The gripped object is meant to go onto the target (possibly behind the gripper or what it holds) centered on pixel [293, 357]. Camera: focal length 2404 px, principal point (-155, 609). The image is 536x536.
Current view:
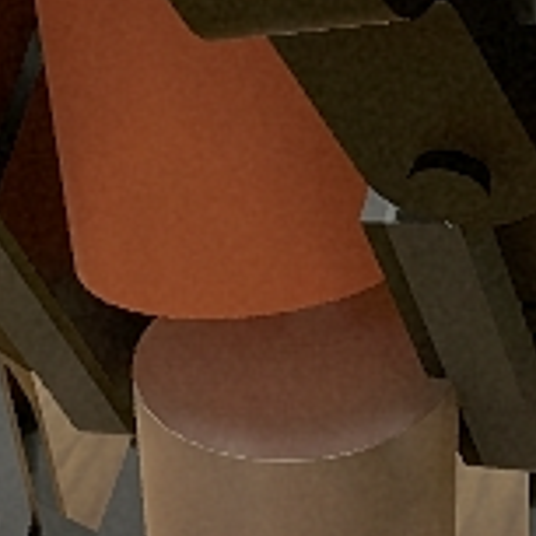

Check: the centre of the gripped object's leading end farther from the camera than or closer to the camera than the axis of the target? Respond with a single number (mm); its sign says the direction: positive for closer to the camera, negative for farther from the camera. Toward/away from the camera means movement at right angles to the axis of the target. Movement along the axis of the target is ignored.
-6
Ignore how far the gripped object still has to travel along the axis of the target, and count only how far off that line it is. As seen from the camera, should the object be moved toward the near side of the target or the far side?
near
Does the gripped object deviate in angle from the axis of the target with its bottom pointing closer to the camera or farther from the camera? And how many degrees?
11 degrees closer
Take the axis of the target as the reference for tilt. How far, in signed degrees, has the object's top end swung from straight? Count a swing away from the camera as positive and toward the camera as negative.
+11°
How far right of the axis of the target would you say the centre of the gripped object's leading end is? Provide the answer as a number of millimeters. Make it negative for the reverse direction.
-2
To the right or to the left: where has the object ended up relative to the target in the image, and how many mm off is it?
To the left, 2 mm
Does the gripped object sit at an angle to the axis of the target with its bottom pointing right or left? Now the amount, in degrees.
4 degrees right
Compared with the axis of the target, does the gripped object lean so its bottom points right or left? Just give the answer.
Right
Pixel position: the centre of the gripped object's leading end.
(256, 239)
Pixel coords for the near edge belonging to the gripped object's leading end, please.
(255, 316)
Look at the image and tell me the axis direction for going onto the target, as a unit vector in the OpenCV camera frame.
[0.15, 0.73, 0.66]
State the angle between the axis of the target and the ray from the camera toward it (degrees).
53
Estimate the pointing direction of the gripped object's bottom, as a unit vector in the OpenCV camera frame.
[0.19, 0.84, 0.50]
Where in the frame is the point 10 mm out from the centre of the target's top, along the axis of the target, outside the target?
(289, 244)
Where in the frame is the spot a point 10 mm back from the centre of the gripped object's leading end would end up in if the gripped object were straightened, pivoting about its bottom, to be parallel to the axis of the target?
(250, 122)
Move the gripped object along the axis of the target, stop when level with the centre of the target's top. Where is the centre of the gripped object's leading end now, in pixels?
(259, 310)
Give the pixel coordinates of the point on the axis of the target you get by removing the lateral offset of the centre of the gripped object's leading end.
(291, 285)
